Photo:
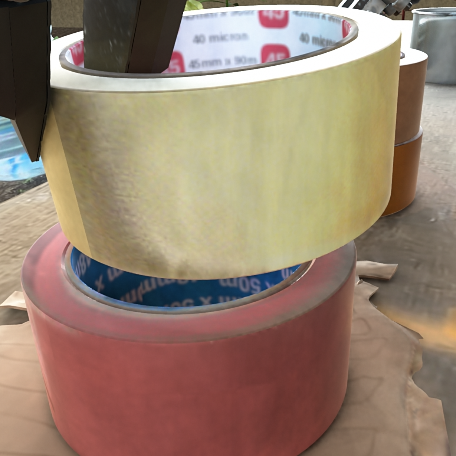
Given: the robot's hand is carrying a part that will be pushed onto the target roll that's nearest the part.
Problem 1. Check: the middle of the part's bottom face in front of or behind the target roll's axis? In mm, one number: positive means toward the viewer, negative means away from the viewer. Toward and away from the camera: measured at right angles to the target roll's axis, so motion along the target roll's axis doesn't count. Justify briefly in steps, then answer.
Leading end at x=224, y=186, target roll at x=191, y=241
Gap along the axis ≈ 15.2 mm
Pushed straight on, it lands at x=226, y=230
Its miss has a component of 9.0 px away from the viewer
Scale that way ≈ 1.38 px/mm
Offset = 9.0 / 1.38 = 6.5 mm
Answer: -6.5
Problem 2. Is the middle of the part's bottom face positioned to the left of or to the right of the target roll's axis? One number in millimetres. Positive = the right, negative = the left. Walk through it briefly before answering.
Leading end at x=224, y=186, target roll at x=191, y=241
Gap along the axis ≈ 15.2 mm
Pushed straight on, it lands at x=226, y=230
Its miss has a component of 35.4 px to the right
Scale that way ≈ 3.13 px/mm
Offset = 35.4 / 3.13 = 11.3 mm
Answer: 11.3
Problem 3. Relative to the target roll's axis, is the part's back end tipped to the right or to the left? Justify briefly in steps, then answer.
Leading end at x=224, y=186
30 mm back along its center line: x=214, y=92
If it were straight, that would be at x=220, y=89
The difference has a component of 6.3 px to the left
At about 3.48 px/mm, that's 6.3 / 3.48 = 1.8 mm
Its back end leans asin(1.8 / 30) = 3° that way, so its leading end points to the right
Answer: Left
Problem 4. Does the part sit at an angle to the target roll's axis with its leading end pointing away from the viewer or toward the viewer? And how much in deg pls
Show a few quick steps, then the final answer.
If it were straight, the part would be seen about 69° from end-on
It's seen about 64° from end-on
Its back end leans 69 - 64 = 5° toward the viewer, so its leading end points away from the viewer
Answer: Away, 5°
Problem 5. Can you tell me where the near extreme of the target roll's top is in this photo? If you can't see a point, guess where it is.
x=190, y=341
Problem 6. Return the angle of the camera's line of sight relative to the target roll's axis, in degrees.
63°
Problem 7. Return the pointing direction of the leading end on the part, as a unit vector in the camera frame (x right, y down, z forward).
[0.08, 0.86, 0.50]
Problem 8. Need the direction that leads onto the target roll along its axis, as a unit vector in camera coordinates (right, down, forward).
[0.03, 0.90, 0.43]
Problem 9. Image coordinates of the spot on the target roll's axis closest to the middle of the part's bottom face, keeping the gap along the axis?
x=188, y=196
